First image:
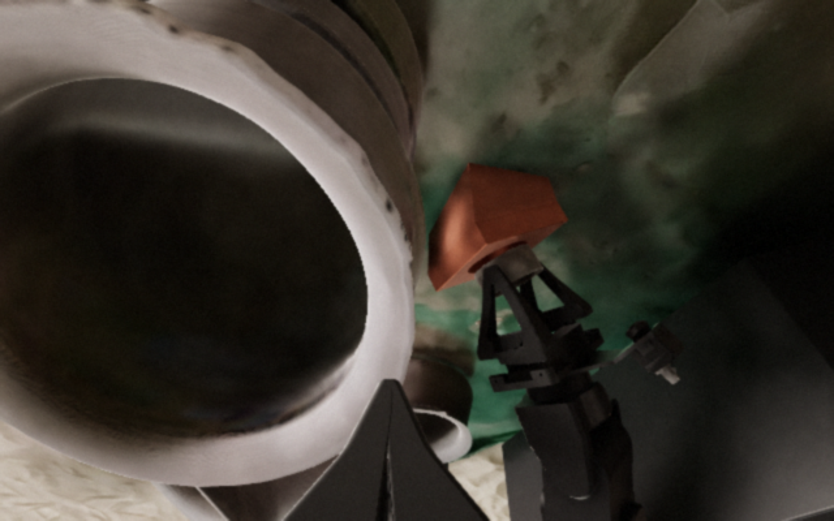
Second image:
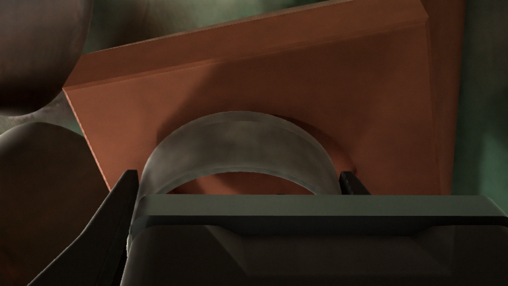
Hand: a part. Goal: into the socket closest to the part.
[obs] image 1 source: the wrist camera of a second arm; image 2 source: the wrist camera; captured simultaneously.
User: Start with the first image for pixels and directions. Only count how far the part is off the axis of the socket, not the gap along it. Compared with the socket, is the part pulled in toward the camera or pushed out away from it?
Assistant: Pulled in
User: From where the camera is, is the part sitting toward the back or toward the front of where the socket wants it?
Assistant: front
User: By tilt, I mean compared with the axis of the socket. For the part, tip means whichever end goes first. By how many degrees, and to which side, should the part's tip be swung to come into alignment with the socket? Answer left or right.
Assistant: 3 degrees, right
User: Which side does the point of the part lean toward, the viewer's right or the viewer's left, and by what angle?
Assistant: The viewer's left, 3°
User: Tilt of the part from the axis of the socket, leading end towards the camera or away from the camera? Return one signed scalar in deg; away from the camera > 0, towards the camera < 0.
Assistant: -2
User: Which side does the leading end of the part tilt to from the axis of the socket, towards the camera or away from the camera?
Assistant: towards
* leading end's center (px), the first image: (501, 260)
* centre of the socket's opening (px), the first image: (497, 257)
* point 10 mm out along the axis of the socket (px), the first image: (502, 266)
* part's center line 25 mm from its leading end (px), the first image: (515, 283)
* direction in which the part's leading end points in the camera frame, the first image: [-0.46, -0.85, 0.26]
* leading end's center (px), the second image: (239, 195)
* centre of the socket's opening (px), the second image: (259, 200)
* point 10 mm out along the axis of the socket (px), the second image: (258, 222)
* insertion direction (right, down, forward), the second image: [0.03, -0.57, 0.82]
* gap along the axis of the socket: 5.7 mm
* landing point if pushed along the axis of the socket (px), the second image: (240, 183)
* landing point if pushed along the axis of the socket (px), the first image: (498, 255)
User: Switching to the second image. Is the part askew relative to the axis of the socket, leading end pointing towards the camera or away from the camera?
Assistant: away
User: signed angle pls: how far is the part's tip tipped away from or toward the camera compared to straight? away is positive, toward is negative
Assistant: +2°
